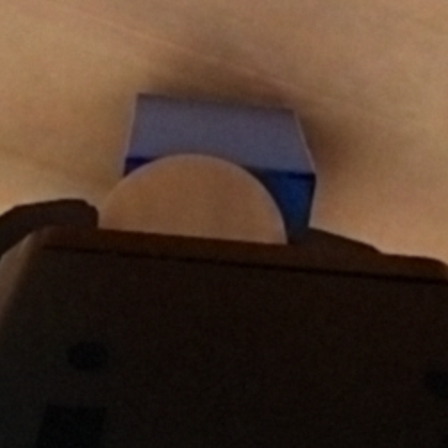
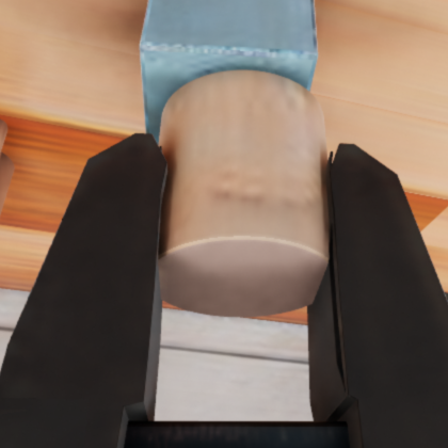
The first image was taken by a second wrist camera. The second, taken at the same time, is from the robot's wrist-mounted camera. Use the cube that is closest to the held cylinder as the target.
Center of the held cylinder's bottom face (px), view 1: (188, 244)
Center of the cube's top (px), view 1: (209, 258)
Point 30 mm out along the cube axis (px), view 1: (213, 391)
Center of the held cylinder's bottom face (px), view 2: (243, 120)
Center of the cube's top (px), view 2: (225, 109)
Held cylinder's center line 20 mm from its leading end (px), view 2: (242, 220)
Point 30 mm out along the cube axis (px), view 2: (217, 268)
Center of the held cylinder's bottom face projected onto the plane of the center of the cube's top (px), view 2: (243, 118)
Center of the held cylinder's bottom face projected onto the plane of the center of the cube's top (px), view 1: (188, 242)
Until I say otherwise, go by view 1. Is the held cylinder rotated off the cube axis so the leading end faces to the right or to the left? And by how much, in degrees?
1° right
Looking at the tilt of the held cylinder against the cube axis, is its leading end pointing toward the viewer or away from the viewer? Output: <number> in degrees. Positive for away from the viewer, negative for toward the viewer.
1
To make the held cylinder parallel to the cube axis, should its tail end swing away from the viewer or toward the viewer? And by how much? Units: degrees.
1° away
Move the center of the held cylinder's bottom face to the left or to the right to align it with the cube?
Right
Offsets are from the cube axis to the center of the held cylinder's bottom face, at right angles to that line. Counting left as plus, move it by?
-3.0 mm
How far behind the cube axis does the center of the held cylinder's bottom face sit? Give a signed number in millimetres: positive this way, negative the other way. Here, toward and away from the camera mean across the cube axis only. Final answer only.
-2.8
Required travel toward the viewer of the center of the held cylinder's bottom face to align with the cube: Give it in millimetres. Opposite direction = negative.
-2.8
